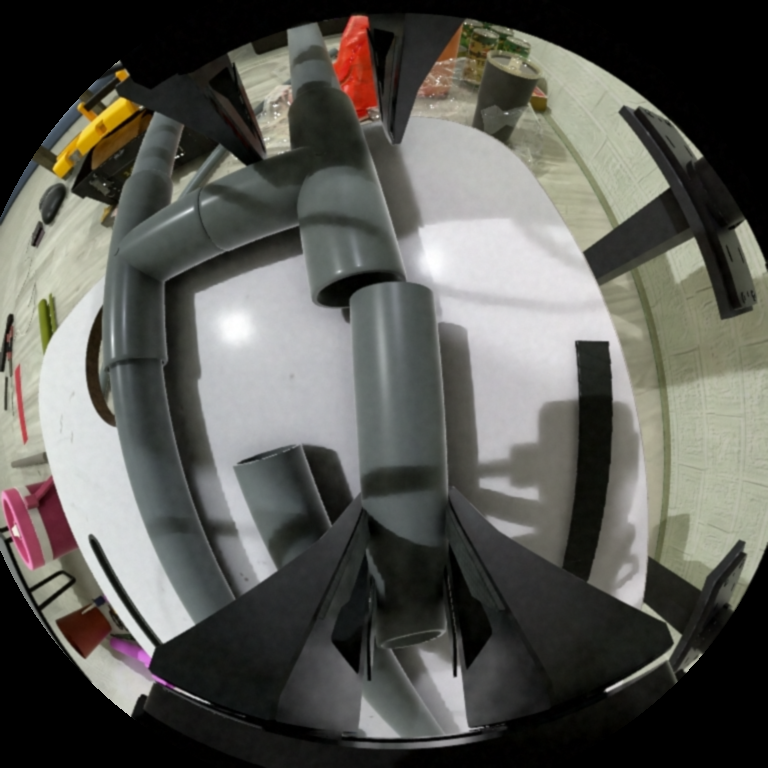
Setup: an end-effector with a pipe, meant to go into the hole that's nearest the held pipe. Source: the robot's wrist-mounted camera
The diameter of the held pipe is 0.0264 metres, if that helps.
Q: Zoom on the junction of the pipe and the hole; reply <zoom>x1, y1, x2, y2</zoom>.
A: <zoom>50, 100, 520, 570</zoom>
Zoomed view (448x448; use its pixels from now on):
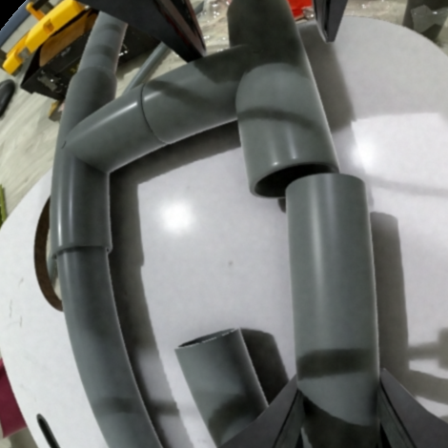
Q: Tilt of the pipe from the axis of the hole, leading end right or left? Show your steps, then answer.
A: Leading end at (325, 189)
50 mm back along its center line: (336, 344)
If it were straight, that would be at (359, 338)
The difference has a component of 24.1 px left
At about 3.14 px/mm, that's 24.1 / 3.14 = 7.7 mm
Its back end leans asin(7.7 / 50) = 9° that way, so its leading end points right
Final answer: Right
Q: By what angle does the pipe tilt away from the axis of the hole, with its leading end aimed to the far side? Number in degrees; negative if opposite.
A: 3
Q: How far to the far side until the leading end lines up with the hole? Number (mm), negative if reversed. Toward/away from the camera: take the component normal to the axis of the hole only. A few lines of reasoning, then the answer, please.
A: Leading end at (325, 189), hole at (295, 181)
Gap along the axis ≈ 5.8 mm
Pushed straight in, it lands at (322, 173)
Its miss has a component of 2.6 px to the near side
Scale that way ≈ 1.02 px/mm
Offset = 2.6 / 1.02 = 2.5 mm
Final answer: 2.5
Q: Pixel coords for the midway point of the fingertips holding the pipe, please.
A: (338, 386)
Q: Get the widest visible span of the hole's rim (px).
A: 81
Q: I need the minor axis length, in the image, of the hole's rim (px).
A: 28
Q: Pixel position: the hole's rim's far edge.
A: (299, 193)
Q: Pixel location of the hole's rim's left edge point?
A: (256, 191)
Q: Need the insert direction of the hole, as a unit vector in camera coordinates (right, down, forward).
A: [-0.22, -0.98, 0.02]
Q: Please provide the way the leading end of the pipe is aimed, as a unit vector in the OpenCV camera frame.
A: [-0.06, -1.00, 0.07]
